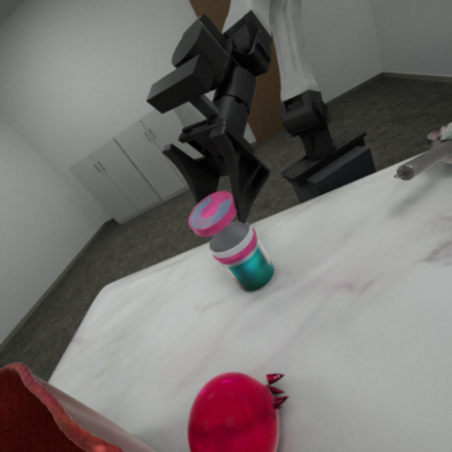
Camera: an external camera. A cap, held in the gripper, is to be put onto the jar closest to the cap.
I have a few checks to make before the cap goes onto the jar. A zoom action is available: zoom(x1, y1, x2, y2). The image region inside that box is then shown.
zoom(170, 180, 270, 280)
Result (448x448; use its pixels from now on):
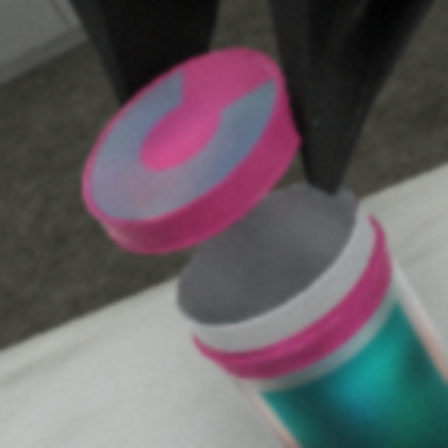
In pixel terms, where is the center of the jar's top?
(265, 251)
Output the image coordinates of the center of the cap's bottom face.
(201, 160)
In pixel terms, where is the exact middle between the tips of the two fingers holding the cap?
(237, 186)
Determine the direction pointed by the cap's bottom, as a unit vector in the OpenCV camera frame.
[0.50, 0.63, 0.59]
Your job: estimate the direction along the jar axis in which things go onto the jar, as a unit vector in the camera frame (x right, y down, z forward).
[0.49, 0.74, 0.46]
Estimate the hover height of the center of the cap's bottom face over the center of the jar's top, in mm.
39 mm
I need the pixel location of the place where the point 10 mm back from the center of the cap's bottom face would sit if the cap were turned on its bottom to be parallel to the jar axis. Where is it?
(184, 135)
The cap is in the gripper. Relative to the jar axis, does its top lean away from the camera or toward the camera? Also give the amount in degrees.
Toward, 9 deg
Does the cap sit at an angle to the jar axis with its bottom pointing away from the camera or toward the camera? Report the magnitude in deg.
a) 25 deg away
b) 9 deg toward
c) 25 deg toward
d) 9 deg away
d
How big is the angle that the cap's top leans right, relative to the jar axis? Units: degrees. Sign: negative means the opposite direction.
-4
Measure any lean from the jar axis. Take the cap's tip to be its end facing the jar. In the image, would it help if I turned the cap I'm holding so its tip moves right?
No
